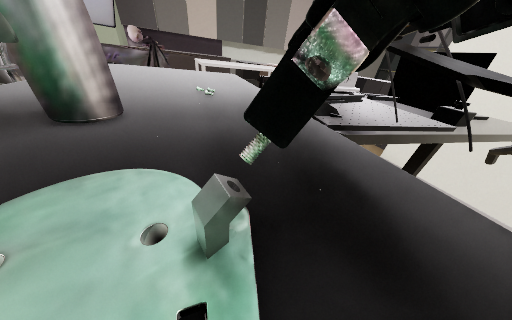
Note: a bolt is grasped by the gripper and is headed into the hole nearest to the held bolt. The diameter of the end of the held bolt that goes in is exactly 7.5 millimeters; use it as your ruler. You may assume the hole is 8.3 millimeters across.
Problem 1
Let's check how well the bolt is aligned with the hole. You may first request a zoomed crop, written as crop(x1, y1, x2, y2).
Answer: crop(190, 120, 290, 220)
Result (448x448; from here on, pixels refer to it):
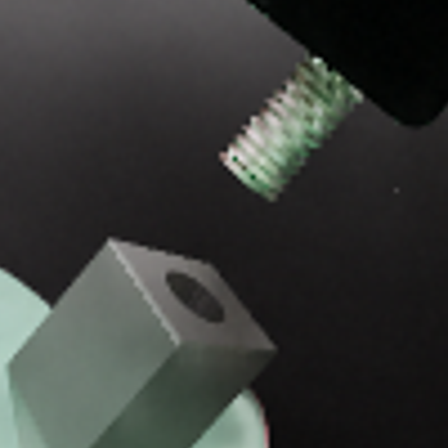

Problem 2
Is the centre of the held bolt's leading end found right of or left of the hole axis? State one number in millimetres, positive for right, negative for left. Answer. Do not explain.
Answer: -4.1

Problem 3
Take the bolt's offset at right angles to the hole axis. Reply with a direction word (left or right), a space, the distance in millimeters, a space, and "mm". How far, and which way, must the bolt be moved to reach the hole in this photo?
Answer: right 4.1 mm

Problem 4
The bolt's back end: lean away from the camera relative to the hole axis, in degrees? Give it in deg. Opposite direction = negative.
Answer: 0.6

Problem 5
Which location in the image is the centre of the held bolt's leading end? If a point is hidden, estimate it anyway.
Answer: (248, 176)

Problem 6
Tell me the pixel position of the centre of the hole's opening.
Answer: (196, 296)

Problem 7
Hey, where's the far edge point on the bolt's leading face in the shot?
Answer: (253, 171)

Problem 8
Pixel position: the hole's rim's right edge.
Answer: (224, 320)

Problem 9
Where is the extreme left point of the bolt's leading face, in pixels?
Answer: (221, 152)

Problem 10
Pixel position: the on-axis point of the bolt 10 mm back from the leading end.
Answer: (311, 103)

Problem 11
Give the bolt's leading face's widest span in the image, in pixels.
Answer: 72

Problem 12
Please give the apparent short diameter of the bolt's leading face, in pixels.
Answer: 13

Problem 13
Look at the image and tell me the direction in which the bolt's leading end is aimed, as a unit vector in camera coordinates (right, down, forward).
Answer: [-0.65, 0.74, 0.15]

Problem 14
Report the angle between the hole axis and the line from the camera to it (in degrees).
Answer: 68.9

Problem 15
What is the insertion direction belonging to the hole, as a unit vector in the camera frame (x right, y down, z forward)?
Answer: [-0.64, 0.75, 0.16]

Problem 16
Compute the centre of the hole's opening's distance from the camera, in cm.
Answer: 8.2 cm

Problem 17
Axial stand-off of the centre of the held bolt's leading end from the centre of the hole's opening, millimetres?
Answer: 14.7 mm

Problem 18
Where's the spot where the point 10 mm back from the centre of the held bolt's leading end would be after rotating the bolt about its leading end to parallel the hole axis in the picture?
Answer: (310, 103)

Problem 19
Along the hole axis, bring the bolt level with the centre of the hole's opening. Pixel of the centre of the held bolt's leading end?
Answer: (162, 278)

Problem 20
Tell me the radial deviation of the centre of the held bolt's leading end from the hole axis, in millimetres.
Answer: 4.7
